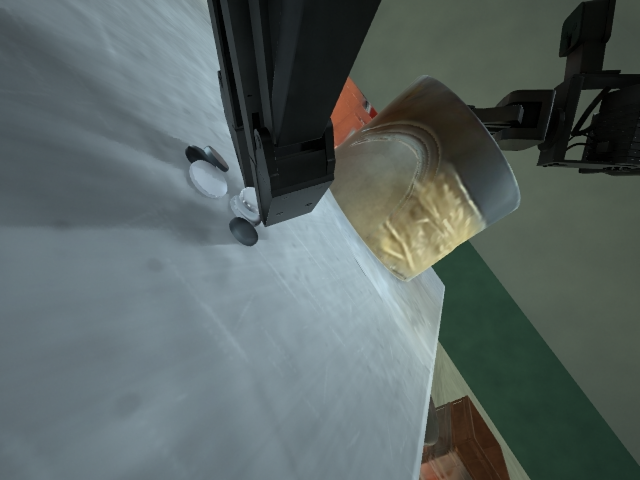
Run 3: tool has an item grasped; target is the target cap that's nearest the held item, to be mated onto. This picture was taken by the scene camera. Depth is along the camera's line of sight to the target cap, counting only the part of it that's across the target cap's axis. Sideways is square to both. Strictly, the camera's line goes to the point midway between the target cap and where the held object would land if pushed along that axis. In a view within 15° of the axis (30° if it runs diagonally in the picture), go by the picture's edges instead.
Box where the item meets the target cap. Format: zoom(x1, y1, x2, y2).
zoom(200, 160, 300, 260)
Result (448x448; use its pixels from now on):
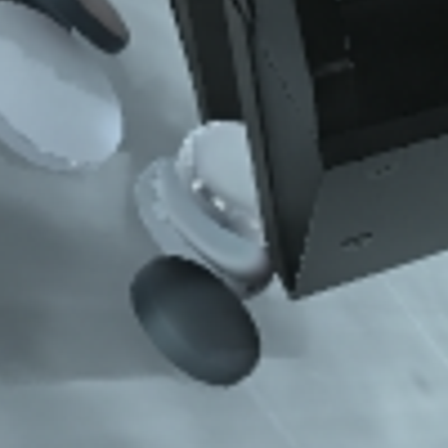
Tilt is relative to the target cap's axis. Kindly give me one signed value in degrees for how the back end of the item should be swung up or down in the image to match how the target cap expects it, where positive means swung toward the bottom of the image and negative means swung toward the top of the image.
+15°
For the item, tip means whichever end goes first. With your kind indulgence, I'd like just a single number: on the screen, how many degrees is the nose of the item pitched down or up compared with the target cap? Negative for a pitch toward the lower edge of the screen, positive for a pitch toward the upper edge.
-15°
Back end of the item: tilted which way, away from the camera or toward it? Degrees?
Toward the camera, 10°
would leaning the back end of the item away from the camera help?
yes
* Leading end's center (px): (256, 191)
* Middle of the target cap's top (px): (218, 219)
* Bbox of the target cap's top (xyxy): [150, 152, 280, 287]
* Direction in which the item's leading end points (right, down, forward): [-0.54, 0.65, 0.54]
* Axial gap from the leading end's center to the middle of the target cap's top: 5.7 mm
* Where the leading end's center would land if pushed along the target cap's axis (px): (223, 221)
